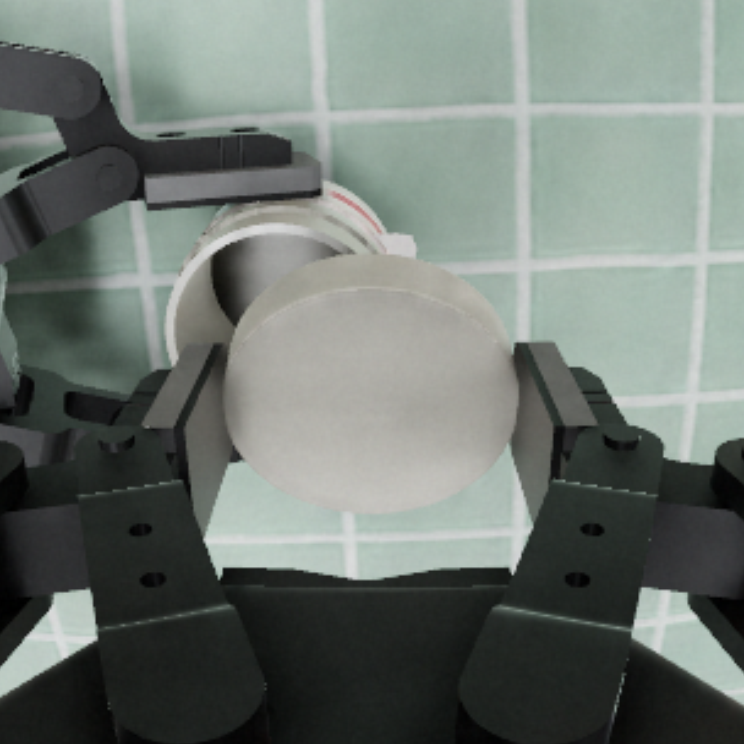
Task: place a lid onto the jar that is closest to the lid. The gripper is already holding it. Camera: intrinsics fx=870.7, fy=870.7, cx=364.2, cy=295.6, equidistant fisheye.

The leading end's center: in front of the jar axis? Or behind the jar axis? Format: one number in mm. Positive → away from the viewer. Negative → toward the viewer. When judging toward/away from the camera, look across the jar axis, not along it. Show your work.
Leading end at x=370, y=374, jar at x=279, y=337
Gap along the axis ≈ 9.8 mm
Pushed straight on, it lands at x=370, y=354
Its miss has a component of 5.1 px away from the viewer
Scale that way ≈ 4.73 px/mm
Offset = 5.1 / 4.73 = 1.1 mm
Answer: +1.1
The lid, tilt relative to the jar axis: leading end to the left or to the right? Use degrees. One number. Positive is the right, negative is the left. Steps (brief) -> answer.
Leading end at x=370, y=374
10 mm back along its center line: x=370, y=409
If it were straight, that would be at x=370, y=397
The difference has a component of 1.8 px to the right
At about 5.66 px/mm, that's 1.8 / 5.66 = 0.3 mm
Its rear end leans asin(0.3 / 10) = 2° that way, so its leading end points to the left
Answer: -2
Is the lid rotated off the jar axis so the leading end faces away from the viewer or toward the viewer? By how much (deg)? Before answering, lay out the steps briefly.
If it were straight, the lid would be seen about 23° from end-on
It's seen about 39° from end-on
Its rear end leans 39 - 23 = 16° away from the viewer, so its leading end points toward the viewer
Answer: toward, 16°
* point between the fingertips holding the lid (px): x=370, y=400
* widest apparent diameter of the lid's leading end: 283 px
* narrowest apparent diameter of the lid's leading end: 222 px
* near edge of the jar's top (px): x=292, y=223
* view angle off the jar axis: 22°
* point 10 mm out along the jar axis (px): x=274, y=356
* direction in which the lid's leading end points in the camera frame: [0.01, -0.55, 0.83]
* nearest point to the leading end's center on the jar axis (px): x=274, y=356
